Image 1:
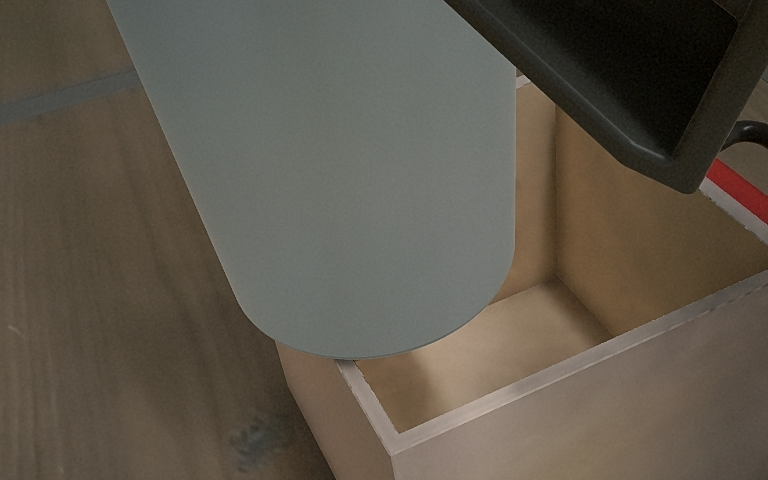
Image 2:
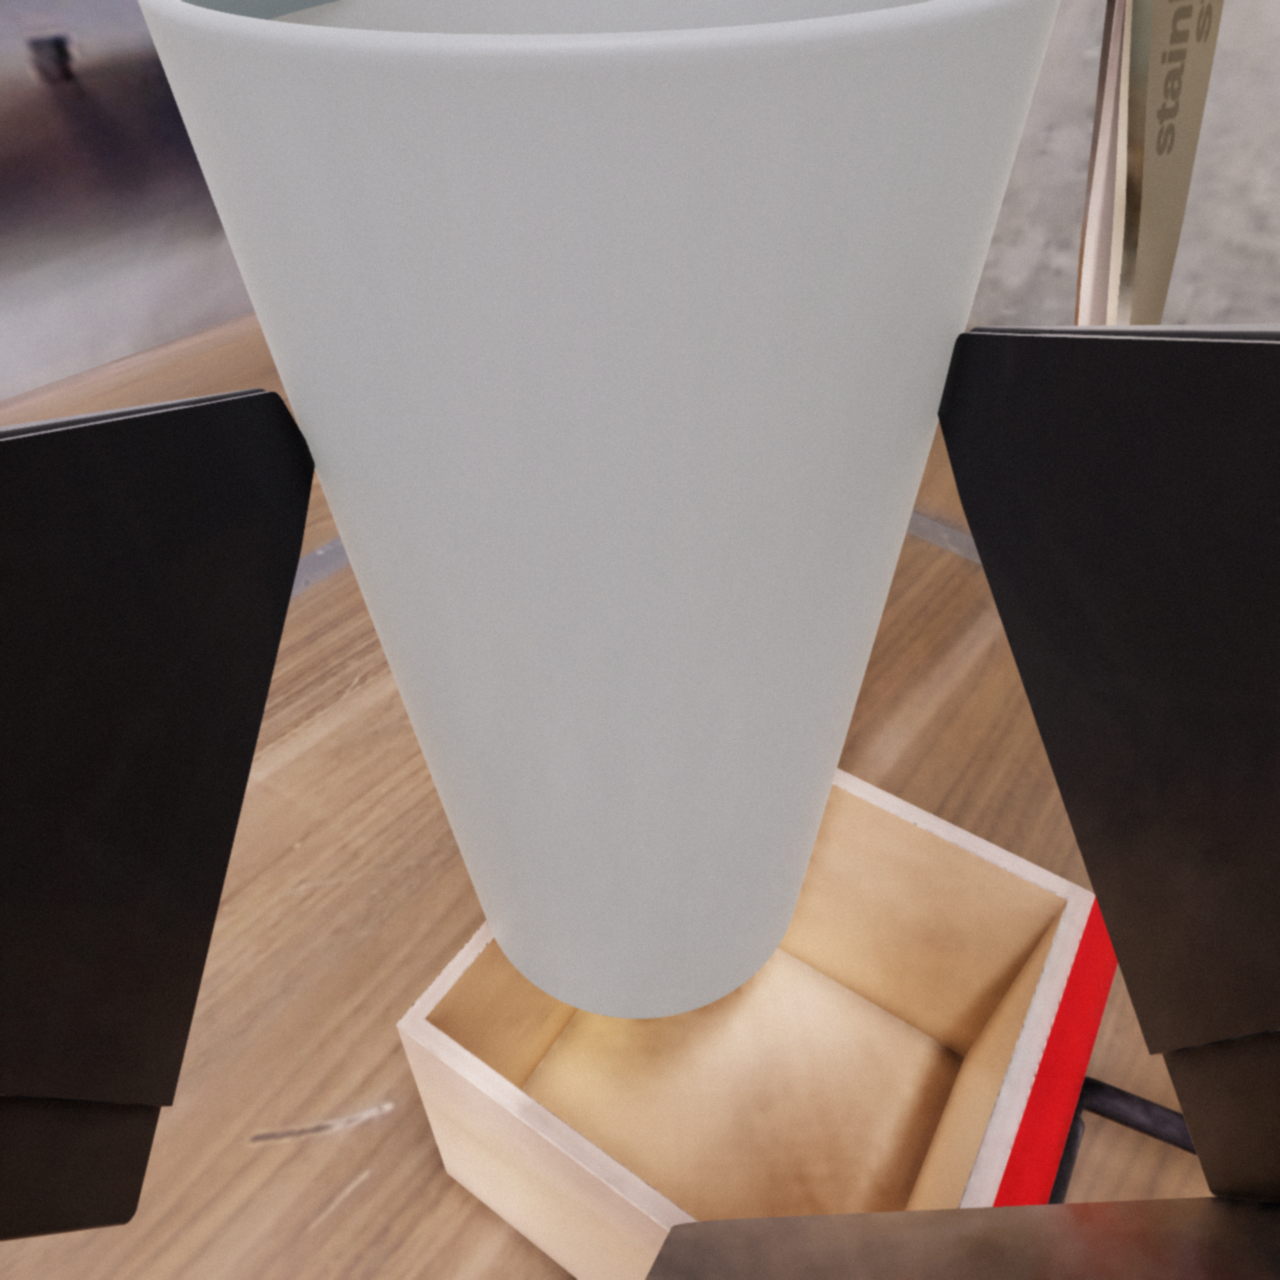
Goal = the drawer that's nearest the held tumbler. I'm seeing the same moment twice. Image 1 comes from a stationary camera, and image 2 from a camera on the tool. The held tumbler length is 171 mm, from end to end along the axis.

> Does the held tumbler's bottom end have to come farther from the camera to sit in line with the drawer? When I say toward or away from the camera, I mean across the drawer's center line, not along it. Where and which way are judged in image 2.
No
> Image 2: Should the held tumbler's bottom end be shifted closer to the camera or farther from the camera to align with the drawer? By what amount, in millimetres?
14 mm closer
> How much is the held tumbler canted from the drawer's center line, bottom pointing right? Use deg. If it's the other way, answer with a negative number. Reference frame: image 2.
3
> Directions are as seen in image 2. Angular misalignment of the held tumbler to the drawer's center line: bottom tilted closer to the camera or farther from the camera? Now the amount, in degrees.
1° farther
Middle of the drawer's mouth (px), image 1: [491, 220]
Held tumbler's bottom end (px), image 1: [372, 252]
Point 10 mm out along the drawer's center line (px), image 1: [489, 190]
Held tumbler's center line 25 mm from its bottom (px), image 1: [356, 177]
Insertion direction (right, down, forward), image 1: [0.12, 0.76, 0.64]
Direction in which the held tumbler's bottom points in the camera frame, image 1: [0.14, 0.72, 0.68]
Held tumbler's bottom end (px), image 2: [639, 866]
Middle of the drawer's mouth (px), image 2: [765, 955]
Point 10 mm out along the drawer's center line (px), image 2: [771, 932]
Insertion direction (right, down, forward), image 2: [-0.04, 0.73, 0.69]
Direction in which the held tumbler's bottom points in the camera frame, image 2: [0.02, 0.72, 0.70]
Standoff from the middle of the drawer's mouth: 4 mm
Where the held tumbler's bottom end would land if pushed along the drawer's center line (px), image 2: [639, 875]
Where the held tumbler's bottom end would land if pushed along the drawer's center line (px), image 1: [374, 263]
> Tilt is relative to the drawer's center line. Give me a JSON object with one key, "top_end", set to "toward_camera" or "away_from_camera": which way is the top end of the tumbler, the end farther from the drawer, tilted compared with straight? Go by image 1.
{"top_end": "toward_camera"}
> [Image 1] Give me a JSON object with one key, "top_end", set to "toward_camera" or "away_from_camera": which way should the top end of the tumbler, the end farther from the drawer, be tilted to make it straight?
{"top_end": "away_from_camera"}
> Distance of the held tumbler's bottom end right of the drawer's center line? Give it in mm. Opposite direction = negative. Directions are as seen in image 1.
-32
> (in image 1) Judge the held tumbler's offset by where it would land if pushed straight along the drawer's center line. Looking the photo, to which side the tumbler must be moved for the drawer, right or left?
Right
